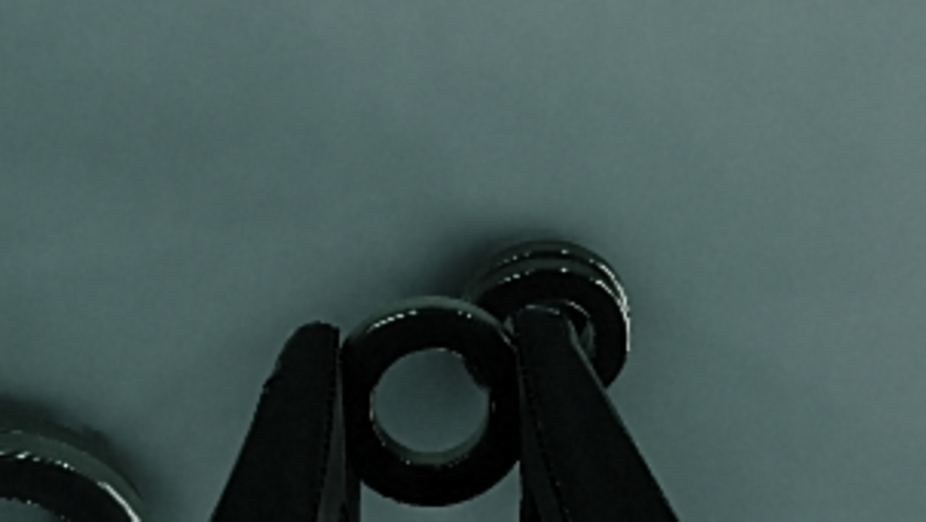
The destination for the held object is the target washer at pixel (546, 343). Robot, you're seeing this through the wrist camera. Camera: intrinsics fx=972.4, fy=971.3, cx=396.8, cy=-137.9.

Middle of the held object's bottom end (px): (430, 396)
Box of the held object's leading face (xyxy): [326, 295, 533, 496]
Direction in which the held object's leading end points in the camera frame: [-0.01, -0.04, 1.00]
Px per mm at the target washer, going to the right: 8.8
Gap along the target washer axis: 16 mm
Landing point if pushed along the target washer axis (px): (423, 283)

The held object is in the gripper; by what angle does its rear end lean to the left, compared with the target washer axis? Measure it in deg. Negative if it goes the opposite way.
-1

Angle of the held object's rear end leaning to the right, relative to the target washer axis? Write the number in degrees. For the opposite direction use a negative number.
1

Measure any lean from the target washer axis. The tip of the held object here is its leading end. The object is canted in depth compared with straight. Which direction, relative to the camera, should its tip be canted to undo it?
Toward the camera

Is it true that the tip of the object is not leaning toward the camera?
Yes

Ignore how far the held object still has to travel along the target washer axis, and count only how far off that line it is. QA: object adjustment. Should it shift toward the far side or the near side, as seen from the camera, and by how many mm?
Far side, 10 mm
